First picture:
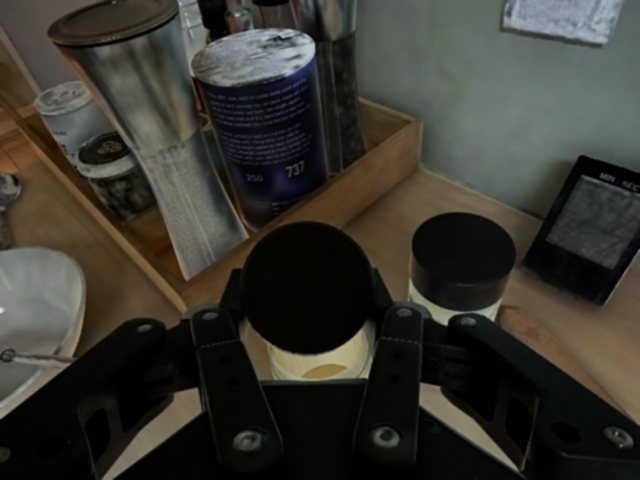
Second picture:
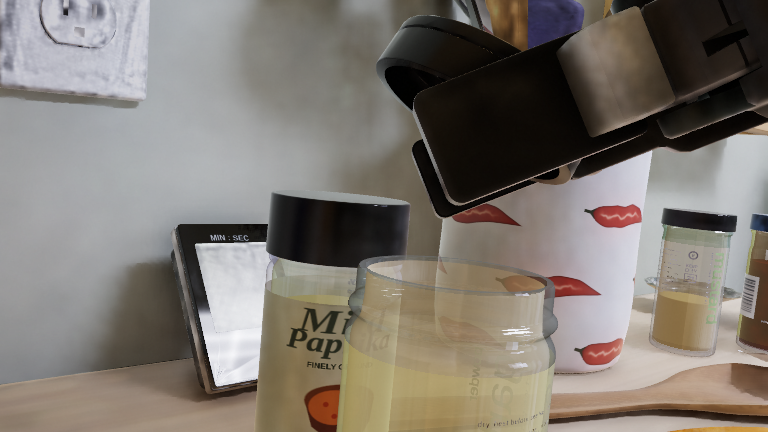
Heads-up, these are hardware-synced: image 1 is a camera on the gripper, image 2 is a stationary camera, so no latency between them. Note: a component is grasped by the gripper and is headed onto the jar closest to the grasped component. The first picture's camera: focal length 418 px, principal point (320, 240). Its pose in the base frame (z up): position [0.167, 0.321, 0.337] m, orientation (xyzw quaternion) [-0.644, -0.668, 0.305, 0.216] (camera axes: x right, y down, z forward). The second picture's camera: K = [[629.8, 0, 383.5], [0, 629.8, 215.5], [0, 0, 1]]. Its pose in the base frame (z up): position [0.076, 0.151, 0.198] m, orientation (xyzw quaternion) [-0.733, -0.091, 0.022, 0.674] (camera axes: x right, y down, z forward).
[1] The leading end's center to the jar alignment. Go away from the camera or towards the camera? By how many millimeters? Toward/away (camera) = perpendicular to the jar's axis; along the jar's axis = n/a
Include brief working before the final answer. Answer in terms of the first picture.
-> The first picture: leading end at (306, 289), jar at (316, 335)
The second picture: leading end at (469, 125), jar at (455, 271)
Let g be the gap along the axis, d the offset away from the first picture's camera, and s the offset to the right in the first picture
s ≈ 0.0 mm
In the first picture it looks 17.5 mm out along the axis: 0.52 g + 0.85 d = 17.5
In the second picture it looks 32.8 mm out along the axis: 0.99 g - 0.04 d + 0.16 s = 32.8
Solving: g = 33.1 mm, d = 0.3 mm
Final answer: 0.3 mm towards

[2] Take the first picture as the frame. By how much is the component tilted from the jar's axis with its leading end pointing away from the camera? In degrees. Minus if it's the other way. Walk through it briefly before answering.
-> Leading end at (306, 289)
10 mm back along its center line: (308, 284)
If it were straight, that would be at (303, 273)
The difference has a component of 9.8 px towards the camera
At about 2.11 px/mm, that's 9.8 / 2.11 = 4.6 mm
Its upper end leans asin(4.6 / 10) = 27° that way, so its leading end points away from the camera
Final answer: 27

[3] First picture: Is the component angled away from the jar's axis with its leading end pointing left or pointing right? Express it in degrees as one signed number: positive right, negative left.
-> -5

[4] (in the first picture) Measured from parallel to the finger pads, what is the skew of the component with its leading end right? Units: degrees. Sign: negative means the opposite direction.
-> -1

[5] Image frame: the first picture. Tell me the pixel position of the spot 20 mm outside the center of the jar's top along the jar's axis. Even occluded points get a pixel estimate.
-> (311, 309)

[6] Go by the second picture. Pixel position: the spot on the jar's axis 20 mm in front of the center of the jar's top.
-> (464, 184)

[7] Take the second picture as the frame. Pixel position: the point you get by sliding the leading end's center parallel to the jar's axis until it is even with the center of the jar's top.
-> (454, 271)

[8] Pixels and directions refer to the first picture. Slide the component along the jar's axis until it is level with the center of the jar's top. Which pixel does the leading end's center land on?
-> (316, 334)

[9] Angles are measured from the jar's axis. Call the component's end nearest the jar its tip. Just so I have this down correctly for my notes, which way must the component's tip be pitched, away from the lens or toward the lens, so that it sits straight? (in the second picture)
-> Away
